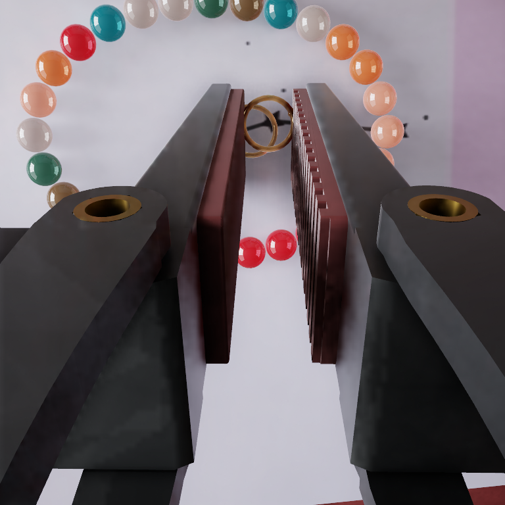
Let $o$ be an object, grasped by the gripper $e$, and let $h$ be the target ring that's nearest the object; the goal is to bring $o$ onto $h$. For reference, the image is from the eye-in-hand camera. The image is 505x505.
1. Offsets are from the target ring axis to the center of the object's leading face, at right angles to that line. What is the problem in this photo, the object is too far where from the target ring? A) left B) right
B
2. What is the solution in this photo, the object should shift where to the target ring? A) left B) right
A
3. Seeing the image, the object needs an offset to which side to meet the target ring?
The left
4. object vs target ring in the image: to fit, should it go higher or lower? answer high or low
low
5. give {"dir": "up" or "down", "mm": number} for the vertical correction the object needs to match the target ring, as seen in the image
{"dir": "down", "mm": 1.2}
